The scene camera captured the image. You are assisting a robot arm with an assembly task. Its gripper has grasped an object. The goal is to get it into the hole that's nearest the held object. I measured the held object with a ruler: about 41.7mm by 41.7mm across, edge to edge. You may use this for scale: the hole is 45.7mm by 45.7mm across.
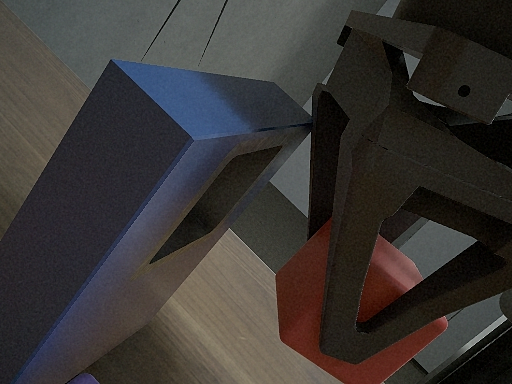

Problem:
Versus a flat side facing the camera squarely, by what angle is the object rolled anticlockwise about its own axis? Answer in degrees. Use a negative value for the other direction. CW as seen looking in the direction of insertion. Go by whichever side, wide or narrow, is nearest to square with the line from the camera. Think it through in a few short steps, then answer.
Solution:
Across its leading end, its midline runs from (274, 303) to (350, 228)
Square to the camera, that would run from (277, 313) to (344, 221)
So it's rolled about 21° anticlockwise
Answer: 21
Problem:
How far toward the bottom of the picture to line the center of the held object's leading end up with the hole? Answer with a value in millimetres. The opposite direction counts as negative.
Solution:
5.3
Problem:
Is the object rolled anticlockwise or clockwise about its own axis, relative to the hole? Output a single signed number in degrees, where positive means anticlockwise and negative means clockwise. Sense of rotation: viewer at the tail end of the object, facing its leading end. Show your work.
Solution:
Across its leading end, its midline runs from (274, 303) to (350, 228)
Matched to the hole, that would run from (274, 301) to (351, 230)
So it's rolled about 4° clockwise
Answer: -4
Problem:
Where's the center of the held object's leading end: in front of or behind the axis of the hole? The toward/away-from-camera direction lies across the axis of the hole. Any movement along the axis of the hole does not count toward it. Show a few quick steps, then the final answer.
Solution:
Leading end at (311, 267), hole at (220, 200)
Gap along the axis ≈ 36.7 mm
Pushed straight in, it lands at (239, 197)
Its miss has a component of 10.5 px away from the viewer
Scale that way ≈ 0.54 px/mm
Offset = 10.5 / 0.54 = 19.4 mm
Answer: behind
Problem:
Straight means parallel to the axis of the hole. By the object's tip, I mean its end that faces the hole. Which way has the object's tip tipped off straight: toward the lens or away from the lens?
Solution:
Toward the lens, by 24°.
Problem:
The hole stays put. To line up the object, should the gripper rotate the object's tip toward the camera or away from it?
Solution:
Rotate the tip 24° away from the camera.
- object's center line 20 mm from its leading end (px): (351, 296)
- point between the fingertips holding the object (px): (327, 316)
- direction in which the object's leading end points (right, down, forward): [-0.77, -0.59, -0.25]
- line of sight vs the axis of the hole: 78 degrees
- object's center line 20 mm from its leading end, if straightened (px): (352, 307)
